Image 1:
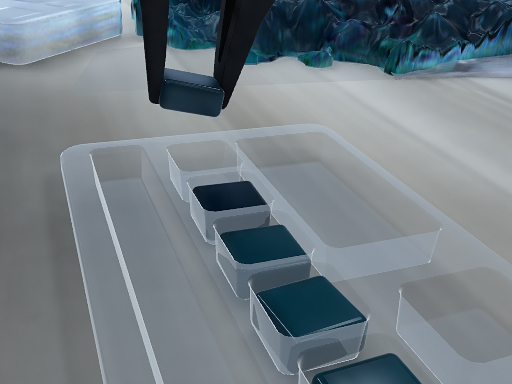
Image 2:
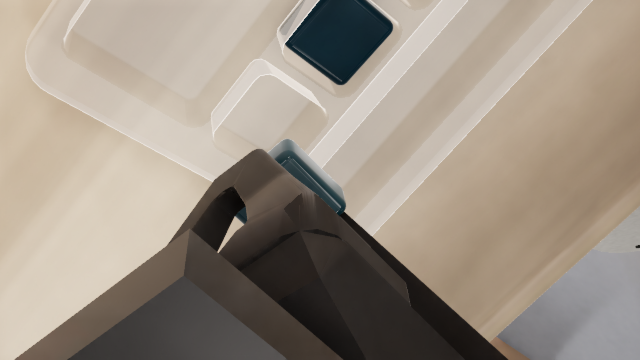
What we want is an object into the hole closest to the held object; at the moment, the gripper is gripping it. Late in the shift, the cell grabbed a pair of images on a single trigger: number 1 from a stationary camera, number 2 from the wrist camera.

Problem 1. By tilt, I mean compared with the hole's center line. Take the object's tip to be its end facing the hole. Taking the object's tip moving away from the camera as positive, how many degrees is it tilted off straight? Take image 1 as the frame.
-5°
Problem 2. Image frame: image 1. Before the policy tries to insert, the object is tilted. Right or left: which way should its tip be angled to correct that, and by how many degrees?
Right, 11 degrees
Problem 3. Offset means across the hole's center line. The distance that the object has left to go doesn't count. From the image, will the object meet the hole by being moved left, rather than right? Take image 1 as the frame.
No
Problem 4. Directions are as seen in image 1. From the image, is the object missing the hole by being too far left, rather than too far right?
Yes
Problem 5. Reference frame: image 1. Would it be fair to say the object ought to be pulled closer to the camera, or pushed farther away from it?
pulled
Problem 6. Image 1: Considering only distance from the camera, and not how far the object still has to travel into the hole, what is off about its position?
It is too far from the camera
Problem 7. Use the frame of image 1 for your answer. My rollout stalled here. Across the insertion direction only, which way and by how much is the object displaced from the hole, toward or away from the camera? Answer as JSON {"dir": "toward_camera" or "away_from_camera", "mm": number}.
{"dir": "away_from_camera", "mm": 3.9}
